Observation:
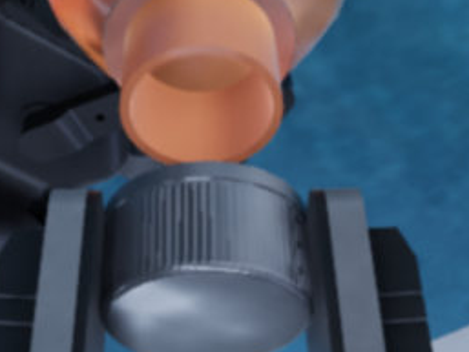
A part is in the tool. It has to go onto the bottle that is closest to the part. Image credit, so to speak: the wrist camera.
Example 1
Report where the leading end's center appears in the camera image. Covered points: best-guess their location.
[205, 221]
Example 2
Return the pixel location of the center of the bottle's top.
[201, 111]
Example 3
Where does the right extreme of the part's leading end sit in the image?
[306, 218]
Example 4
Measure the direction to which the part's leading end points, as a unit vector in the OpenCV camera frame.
[0.01, -0.66, 0.75]
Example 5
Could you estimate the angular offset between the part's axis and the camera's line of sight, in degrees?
56°
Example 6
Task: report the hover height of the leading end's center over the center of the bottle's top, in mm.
14 mm
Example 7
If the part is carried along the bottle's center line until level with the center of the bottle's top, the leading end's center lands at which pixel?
[203, 155]
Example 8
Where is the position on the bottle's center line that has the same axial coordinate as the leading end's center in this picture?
[203, 176]
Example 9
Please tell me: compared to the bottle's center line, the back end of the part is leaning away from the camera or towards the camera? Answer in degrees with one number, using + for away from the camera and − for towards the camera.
9
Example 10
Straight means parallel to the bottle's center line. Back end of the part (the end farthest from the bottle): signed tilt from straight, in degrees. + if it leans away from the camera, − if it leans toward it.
9°
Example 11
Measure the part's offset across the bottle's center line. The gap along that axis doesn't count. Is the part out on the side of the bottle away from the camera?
Yes
